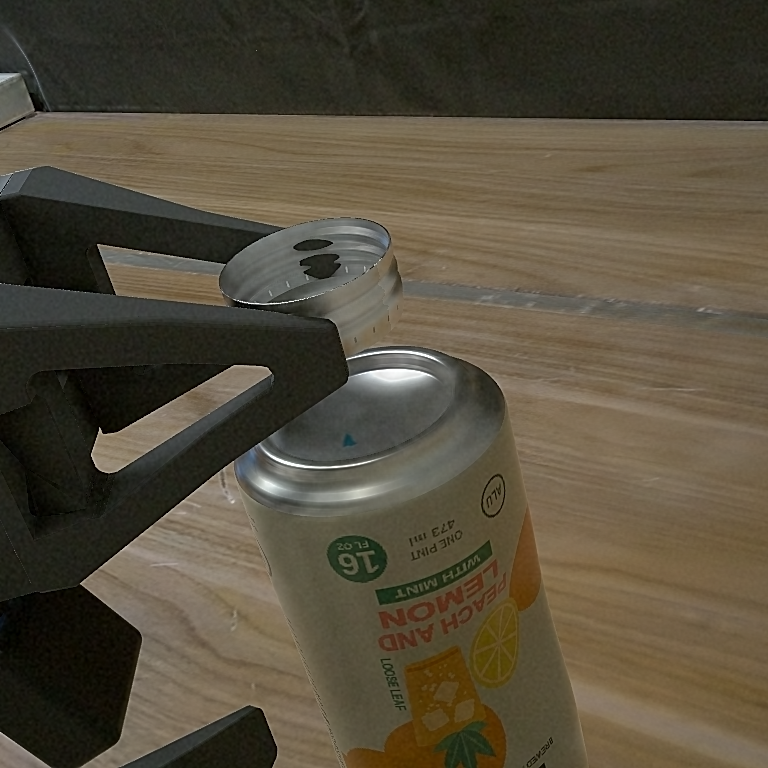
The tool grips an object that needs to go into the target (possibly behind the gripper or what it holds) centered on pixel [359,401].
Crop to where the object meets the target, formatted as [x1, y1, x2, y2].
[90, 170, 520, 600]
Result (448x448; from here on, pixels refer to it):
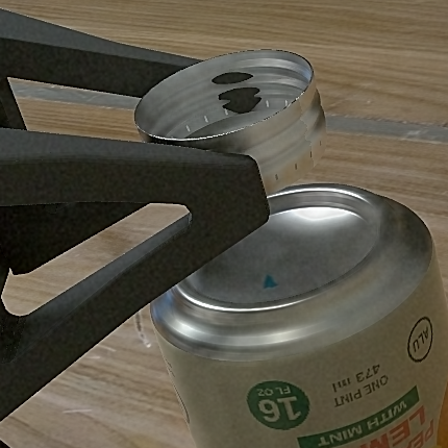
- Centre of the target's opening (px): (281, 241)
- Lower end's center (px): (244, 161)
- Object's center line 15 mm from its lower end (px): (225, 100)
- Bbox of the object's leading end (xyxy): [160, 118, 328, 209]
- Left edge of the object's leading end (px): (160, 186)
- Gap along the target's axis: 22 mm
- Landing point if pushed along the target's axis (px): (269, 245)
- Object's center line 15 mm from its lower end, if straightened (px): (225, 99)
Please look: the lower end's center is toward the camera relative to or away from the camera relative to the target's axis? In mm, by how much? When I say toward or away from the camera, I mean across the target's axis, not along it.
0 mm
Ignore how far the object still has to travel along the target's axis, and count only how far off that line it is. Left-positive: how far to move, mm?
-3 mm
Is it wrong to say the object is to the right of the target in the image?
Yes
